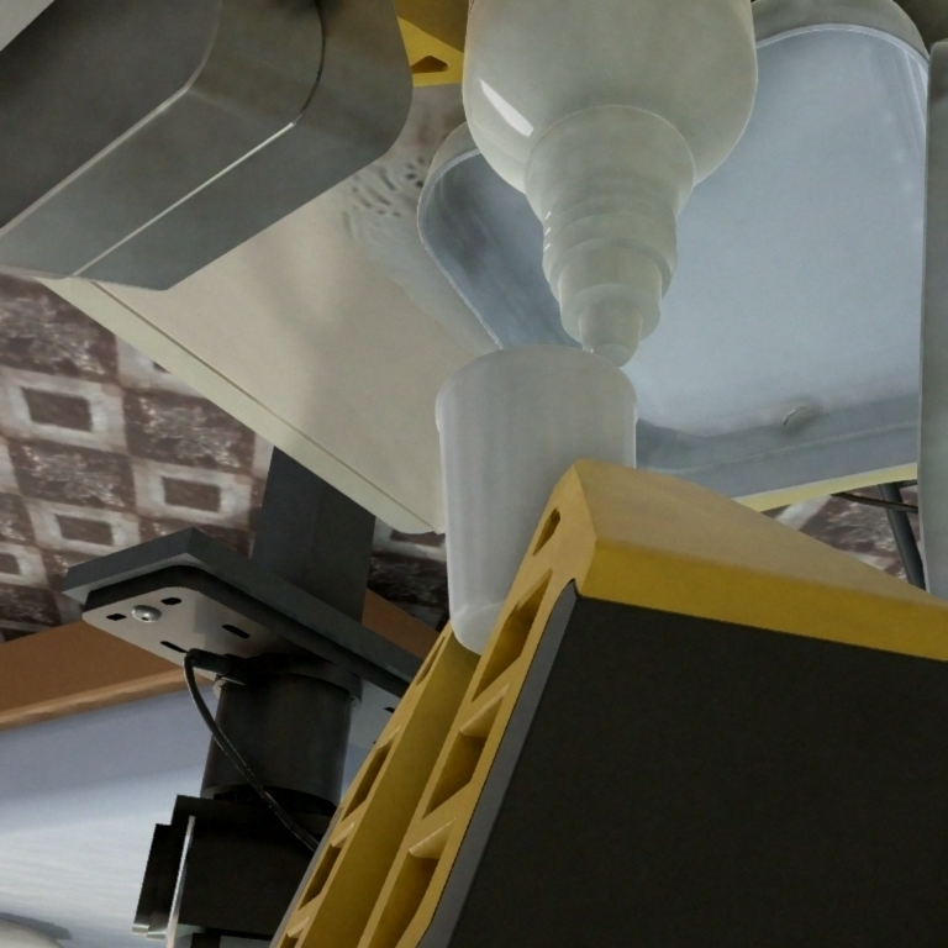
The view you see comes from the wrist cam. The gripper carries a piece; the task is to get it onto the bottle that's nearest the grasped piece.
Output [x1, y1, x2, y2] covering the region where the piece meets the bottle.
[470, 250, 760, 540]
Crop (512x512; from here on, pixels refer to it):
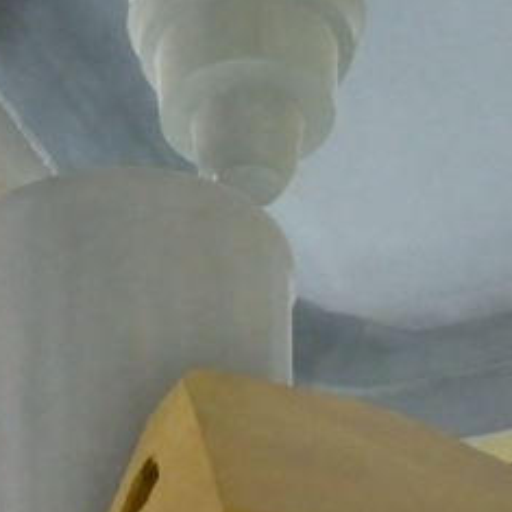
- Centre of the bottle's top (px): (247, 187)
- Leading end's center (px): (116, 275)
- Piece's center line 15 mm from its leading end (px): (122, 463)
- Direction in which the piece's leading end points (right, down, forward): [0.00, -0.85, 0.53]
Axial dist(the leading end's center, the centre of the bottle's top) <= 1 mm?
No
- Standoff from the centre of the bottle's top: 8.1 mm
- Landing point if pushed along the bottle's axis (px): (120, 182)
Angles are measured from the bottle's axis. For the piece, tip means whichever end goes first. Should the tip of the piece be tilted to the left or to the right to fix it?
The tip should be tilted to the right.
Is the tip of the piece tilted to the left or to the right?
The tip is tilted to the left.
